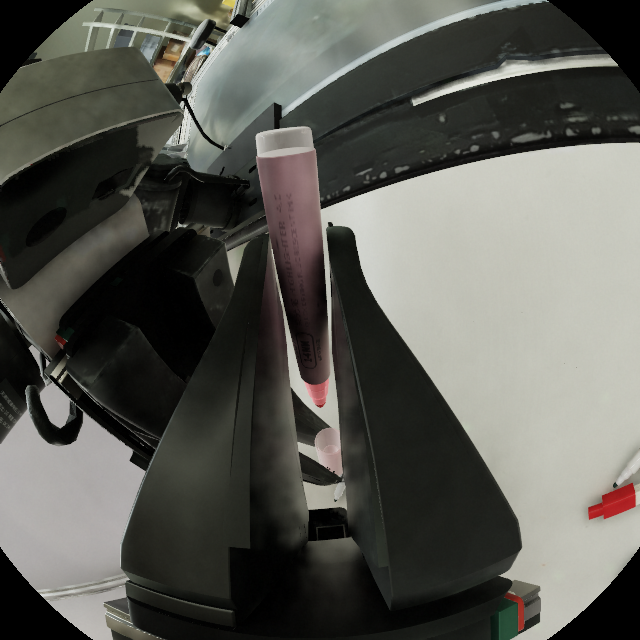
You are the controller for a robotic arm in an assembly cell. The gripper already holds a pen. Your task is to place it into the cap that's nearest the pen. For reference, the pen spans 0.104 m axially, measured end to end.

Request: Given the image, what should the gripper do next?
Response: Shift the pen 1.9 mm to the right and 16.9 mm toward the viewer. Then slide it straight in.
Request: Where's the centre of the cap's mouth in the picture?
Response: [329, 441]
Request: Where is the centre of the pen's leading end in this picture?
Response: [320, 406]
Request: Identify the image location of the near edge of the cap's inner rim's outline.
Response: [331, 453]
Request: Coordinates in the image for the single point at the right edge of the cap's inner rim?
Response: [342, 439]
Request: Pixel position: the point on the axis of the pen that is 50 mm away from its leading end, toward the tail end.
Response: [308, 327]
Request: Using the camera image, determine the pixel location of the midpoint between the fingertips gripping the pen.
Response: [304, 278]
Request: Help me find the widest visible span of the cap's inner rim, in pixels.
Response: 26 px
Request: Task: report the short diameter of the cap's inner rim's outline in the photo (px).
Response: 24 px
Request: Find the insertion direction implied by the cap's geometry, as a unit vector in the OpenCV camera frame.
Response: [0.07, 0.72, 0.69]
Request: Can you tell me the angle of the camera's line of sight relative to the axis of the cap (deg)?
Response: 20.5°
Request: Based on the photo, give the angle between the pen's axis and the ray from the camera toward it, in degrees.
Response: 28.0°
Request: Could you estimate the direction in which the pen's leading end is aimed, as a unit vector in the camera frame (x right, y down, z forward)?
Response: [0.07, 0.72, 0.69]
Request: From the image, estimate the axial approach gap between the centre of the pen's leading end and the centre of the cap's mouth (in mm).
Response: 0.9 mm
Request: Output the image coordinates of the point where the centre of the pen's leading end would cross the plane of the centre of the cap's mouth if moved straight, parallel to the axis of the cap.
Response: [320, 407]
